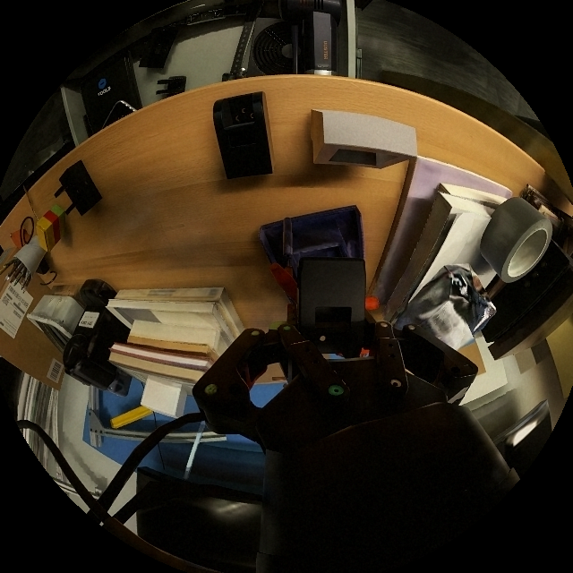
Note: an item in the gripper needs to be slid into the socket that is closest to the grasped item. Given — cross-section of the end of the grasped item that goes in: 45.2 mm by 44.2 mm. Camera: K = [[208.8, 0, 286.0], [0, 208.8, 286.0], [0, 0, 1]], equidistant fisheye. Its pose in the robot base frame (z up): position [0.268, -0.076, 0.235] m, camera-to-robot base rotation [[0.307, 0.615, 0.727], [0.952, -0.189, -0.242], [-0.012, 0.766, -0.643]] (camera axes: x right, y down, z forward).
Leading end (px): (327, 259)
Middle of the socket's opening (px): (360, 158)
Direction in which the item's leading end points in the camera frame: [0.00, -1.00, -0.04]
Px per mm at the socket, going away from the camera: 0.3
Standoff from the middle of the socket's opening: 81.9 mm
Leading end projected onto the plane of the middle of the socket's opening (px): (327, 149)
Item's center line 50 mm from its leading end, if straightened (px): (324, 317)
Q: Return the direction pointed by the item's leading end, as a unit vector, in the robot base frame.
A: [-0.65, 0.20, -0.74]
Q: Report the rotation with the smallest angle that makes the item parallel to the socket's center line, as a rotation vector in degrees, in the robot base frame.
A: [5, 19, 1]
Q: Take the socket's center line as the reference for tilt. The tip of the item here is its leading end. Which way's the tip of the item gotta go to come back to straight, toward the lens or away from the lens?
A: Toward
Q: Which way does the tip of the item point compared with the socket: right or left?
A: Left
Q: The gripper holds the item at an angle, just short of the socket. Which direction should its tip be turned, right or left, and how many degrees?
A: Right, 4 degrees
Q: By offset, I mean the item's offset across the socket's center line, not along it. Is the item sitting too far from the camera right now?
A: No
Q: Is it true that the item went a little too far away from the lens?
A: No
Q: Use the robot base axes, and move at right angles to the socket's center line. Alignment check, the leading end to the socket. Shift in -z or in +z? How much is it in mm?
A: Unclear from this view: somewhere between 20.0 mm -z and 9.0 mm -z. I'd look again from closer, or from another side.
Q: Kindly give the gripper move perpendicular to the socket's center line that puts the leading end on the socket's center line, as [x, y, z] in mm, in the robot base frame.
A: [16.7, 26.9, -16.2]
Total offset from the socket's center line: 35.6 mm
